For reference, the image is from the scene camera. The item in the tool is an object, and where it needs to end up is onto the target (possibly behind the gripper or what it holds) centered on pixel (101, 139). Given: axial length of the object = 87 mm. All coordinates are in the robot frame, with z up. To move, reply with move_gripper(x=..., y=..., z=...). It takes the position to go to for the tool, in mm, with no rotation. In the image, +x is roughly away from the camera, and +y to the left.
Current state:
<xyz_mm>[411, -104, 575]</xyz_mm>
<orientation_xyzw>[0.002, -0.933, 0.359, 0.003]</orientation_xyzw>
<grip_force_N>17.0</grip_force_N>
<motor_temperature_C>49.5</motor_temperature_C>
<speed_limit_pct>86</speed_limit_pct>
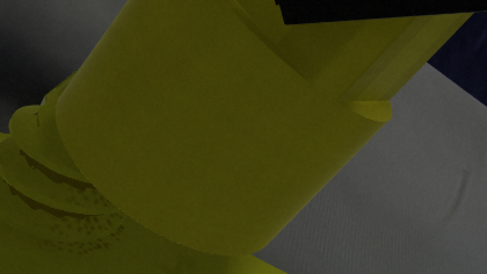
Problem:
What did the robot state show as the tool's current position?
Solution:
[411, -104, 575]
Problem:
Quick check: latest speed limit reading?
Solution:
86%
